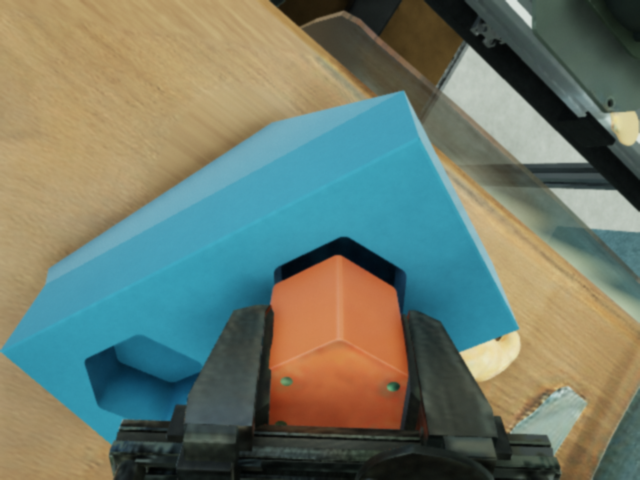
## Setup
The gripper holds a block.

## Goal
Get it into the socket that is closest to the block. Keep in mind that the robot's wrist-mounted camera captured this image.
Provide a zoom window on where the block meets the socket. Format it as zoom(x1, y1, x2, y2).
zoom(150, 160, 450, 460)
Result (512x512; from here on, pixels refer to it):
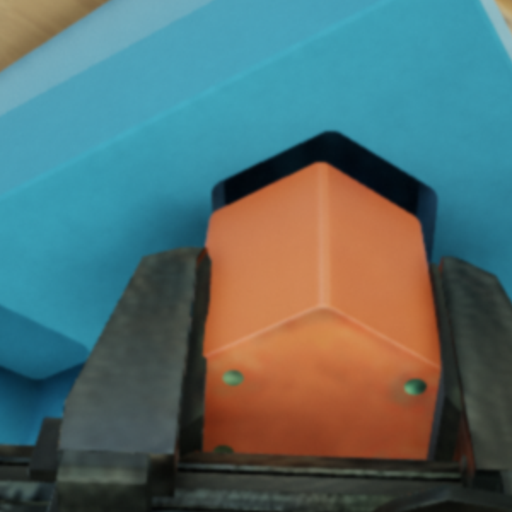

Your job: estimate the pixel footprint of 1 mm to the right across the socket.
5.4

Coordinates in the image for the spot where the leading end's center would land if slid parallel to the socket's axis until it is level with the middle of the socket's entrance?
x=315, y=256

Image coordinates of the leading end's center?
x=316, y=263

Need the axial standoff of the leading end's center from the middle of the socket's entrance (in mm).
2 mm

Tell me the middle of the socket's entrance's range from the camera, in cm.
18.3 cm

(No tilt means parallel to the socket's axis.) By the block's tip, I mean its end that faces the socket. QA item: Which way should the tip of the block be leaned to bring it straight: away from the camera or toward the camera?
The tip should be leaned 3° toward the camera.

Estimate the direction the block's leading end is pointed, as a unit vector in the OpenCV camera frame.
[0.02, -0.50, 0.87]

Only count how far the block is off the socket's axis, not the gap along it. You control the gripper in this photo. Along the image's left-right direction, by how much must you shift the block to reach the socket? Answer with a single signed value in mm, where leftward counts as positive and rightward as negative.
-2 mm

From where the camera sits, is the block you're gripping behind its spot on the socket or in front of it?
Behind

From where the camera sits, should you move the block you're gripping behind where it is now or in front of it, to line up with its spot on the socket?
In front
